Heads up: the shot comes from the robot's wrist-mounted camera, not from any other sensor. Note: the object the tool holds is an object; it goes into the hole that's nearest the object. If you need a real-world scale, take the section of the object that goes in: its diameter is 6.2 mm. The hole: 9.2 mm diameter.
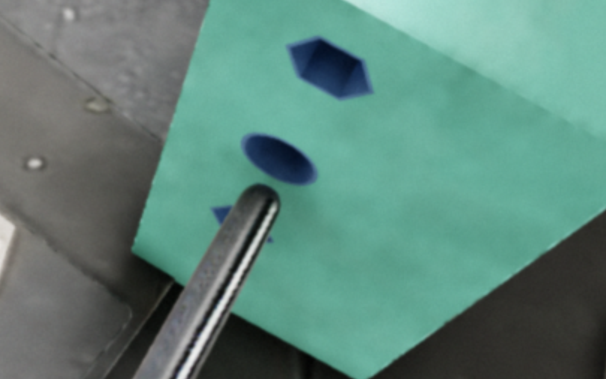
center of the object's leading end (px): (269, 187)
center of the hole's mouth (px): (278, 159)
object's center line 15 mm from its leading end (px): (212, 290)
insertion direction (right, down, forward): [0.46, -0.84, 0.31]
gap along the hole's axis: 1.8 mm
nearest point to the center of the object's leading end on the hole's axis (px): (272, 172)
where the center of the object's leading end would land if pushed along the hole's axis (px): (275, 175)
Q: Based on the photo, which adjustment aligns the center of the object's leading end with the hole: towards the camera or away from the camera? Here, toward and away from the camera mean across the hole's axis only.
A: towards
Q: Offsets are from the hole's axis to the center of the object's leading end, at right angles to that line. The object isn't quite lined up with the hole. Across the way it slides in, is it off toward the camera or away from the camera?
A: away
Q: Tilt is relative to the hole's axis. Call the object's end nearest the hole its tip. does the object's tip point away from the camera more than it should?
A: no
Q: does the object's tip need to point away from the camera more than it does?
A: yes
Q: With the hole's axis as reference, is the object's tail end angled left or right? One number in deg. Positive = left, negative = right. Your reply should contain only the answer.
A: 0
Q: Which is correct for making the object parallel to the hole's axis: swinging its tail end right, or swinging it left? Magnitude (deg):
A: 0°
